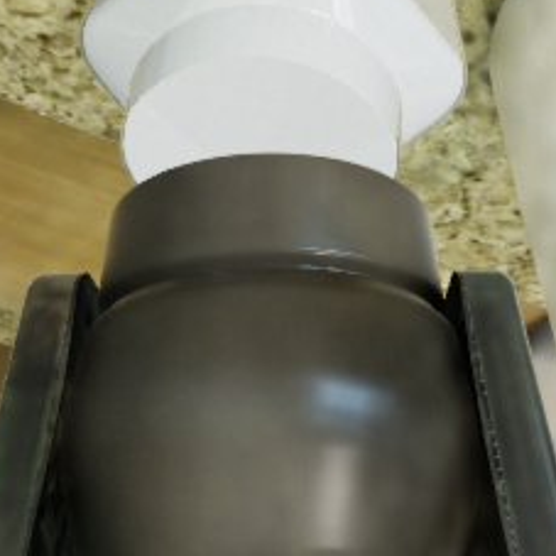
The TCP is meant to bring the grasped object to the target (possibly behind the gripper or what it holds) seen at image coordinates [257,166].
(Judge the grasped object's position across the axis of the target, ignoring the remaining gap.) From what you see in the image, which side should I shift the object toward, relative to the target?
The left
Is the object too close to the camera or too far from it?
Too far
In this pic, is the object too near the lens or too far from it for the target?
Too far
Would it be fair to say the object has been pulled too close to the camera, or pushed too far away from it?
pushed
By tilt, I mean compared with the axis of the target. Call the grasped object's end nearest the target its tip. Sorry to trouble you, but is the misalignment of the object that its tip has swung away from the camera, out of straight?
No
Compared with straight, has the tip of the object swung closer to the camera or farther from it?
closer
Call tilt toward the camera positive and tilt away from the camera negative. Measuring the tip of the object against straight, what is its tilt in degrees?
+12°
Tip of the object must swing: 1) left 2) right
2
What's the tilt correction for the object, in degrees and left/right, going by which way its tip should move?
6° right
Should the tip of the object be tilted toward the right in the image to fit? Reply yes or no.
yes
